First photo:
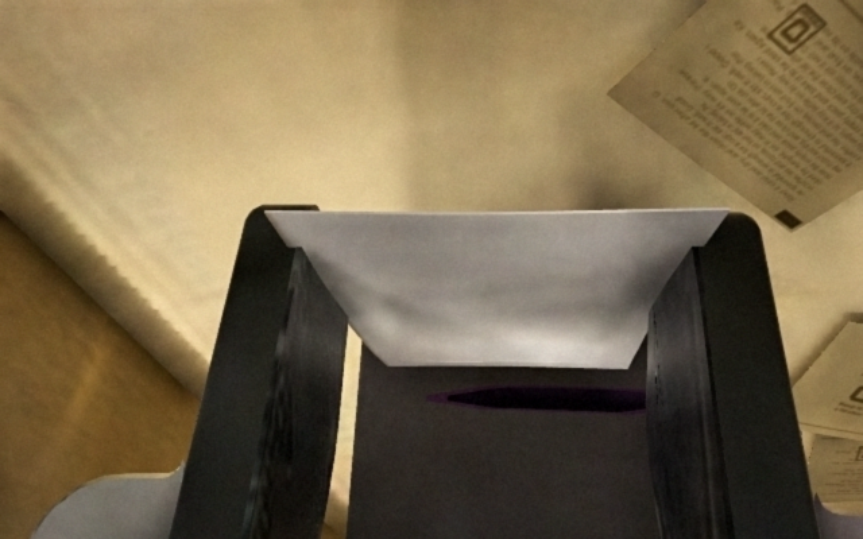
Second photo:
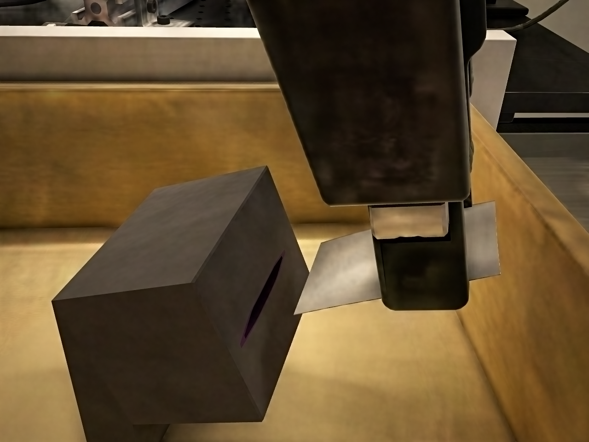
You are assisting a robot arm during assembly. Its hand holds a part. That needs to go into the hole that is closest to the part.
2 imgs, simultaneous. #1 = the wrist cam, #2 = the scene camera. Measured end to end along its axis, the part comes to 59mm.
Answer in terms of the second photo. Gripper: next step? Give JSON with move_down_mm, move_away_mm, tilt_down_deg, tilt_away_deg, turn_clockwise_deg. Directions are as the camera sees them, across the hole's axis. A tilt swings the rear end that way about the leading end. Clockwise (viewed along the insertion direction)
{"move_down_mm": 3.7, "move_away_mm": -8.9, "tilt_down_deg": 6, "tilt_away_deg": 1, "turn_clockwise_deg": 0}

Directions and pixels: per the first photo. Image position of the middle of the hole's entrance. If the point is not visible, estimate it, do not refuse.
(560, 398)

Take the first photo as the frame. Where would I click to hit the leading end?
(505, 366)

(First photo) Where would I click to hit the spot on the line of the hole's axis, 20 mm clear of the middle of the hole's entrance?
(571, 362)

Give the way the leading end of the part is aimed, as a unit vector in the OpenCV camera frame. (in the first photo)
[0.13, 0.34, 0.93]

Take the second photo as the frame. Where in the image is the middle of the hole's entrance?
(265, 293)

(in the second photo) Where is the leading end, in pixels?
(307, 276)

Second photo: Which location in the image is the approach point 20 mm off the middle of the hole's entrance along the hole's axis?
(325, 286)

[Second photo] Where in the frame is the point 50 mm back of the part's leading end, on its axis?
(466, 238)

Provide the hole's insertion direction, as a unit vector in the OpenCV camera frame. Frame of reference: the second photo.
[-0.91, 0.15, 0.38]

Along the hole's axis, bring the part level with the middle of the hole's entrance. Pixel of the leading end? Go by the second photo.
(276, 280)

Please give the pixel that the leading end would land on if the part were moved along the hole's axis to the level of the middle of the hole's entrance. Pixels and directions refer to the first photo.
(504, 385)

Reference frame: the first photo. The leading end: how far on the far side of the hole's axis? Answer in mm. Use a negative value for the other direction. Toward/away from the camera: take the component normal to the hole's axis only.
0.6

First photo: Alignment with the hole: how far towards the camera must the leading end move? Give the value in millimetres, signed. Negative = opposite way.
0.6
